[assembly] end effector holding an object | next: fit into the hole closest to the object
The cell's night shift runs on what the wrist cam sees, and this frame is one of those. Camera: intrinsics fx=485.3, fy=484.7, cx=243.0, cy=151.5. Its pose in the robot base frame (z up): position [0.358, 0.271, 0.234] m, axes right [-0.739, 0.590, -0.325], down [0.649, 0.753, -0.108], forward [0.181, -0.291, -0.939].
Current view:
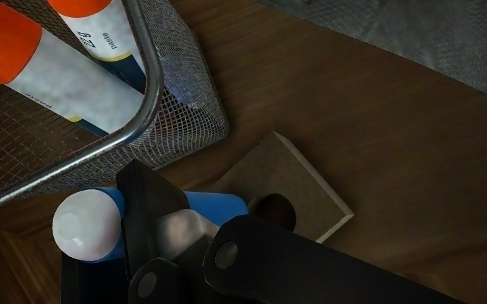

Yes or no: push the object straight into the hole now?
No. Move the object 3 mm toward the bottom of the picture and 17 mm toward the viewer. Then guide it straight in.
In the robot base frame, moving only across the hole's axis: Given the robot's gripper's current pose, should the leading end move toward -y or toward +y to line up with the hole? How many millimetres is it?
+y, 12 mm
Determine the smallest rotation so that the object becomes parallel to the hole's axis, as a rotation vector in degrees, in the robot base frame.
[1, 0, 0]
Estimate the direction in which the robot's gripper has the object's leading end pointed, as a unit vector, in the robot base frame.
[0.00, -0.02, -1.00]
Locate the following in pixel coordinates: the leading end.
(229, 213)
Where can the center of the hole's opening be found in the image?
(269, 218)
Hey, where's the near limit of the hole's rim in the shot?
(295, 217)
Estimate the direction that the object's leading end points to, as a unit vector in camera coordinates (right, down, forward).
[0.32, 0.09, 0.94]
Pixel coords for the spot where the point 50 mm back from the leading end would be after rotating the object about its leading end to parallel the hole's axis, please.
(177, 215)
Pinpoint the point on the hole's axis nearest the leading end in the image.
(267, 219)
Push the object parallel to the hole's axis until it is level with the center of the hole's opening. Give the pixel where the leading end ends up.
(233, 213)
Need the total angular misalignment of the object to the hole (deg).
1°
